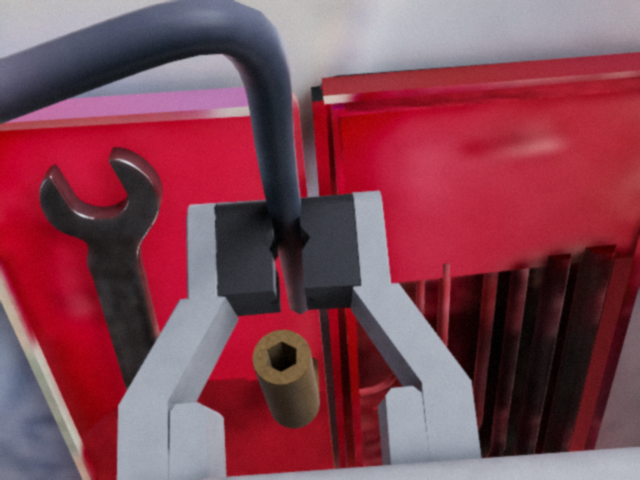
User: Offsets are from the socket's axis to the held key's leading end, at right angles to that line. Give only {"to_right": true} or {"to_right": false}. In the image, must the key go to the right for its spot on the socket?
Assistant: {"to_right": false}
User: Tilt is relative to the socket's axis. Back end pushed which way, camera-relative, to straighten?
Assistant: Away from the camera.
